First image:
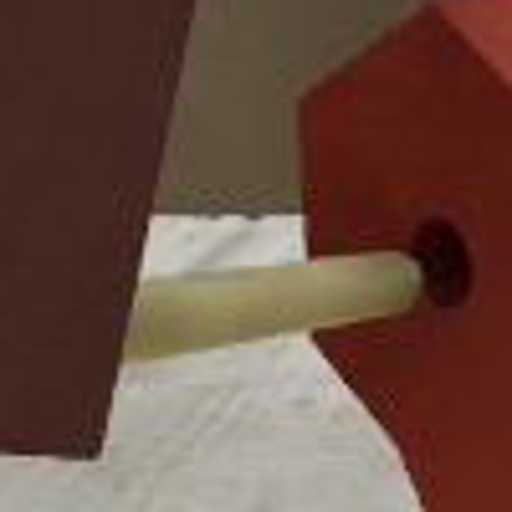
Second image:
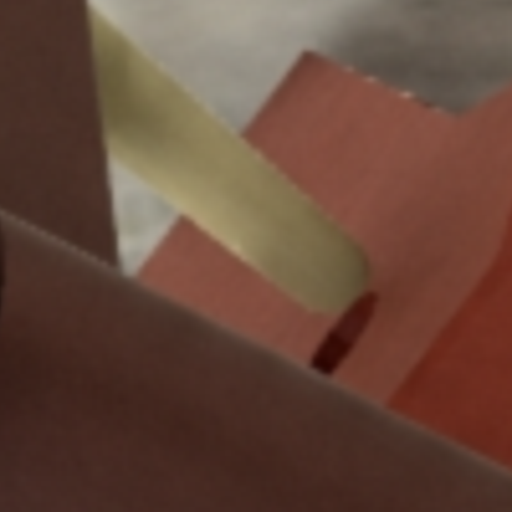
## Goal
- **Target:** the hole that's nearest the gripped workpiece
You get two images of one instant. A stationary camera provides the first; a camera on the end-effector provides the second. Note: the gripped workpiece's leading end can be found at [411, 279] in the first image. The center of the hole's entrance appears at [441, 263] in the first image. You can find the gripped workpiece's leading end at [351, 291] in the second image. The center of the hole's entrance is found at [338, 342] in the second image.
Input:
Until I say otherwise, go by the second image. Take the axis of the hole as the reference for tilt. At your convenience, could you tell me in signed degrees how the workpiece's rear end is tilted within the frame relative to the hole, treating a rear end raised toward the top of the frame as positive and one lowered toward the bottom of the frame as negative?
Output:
+3.3°

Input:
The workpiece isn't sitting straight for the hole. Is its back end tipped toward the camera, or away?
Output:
Toward

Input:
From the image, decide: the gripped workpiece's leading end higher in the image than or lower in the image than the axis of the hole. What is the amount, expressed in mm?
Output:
2 mm higher
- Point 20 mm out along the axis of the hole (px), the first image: [137, 338]
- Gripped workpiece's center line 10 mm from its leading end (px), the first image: [253, 303]
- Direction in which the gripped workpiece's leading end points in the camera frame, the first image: [0.92, -0.11, 0.39]
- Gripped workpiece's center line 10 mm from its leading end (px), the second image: [170, 141]
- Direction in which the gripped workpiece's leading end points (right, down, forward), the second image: [0.76, 0.63, 0.13]
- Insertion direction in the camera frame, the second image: [0.81, 0.59, 0.03]
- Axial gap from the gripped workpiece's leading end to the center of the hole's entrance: 1 mm
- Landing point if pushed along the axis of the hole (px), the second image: [367, 302]
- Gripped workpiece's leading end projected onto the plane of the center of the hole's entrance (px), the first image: [422, 276]

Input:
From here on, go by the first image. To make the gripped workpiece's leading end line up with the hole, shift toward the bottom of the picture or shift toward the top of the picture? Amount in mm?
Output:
0 mm
